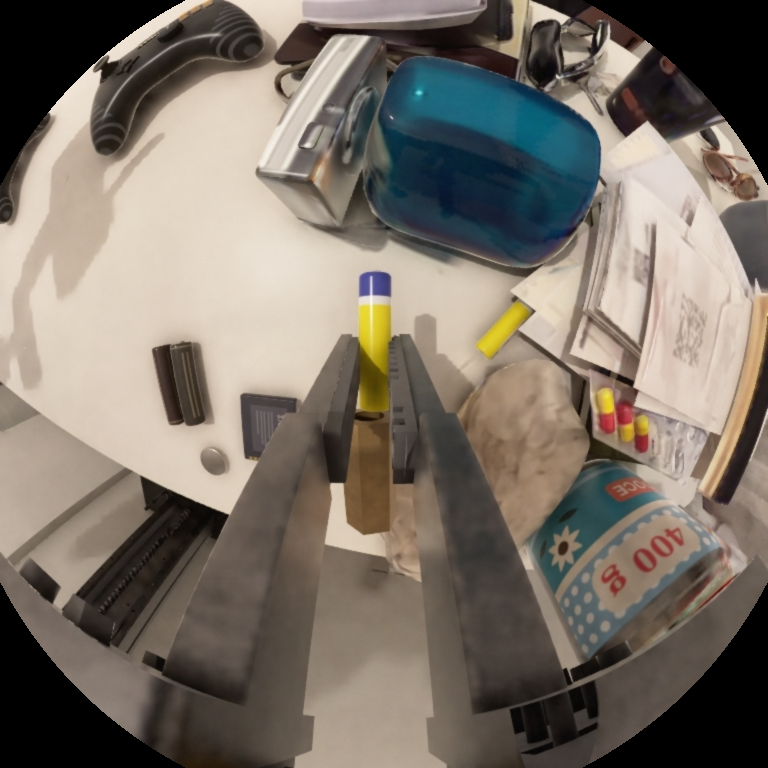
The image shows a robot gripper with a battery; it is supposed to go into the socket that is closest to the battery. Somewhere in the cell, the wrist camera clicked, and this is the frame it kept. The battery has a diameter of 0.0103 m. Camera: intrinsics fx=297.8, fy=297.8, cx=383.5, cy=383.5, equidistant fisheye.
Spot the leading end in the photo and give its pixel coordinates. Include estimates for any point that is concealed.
[375, 409]
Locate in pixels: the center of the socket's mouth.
[368, 415]
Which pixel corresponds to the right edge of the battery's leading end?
[391, 409]
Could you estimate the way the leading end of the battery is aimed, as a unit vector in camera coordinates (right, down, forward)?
[0.00, 0.99, 0.15]
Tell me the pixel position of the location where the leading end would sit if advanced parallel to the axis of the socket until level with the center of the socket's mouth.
[375, 419]
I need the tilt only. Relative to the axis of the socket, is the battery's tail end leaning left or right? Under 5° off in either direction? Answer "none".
none
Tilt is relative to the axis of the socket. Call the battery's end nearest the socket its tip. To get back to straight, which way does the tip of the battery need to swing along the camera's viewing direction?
Away from the camera
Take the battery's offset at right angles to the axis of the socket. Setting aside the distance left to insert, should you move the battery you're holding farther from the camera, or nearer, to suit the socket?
Farther
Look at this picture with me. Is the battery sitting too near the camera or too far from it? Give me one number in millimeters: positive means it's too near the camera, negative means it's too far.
+3.7 mm
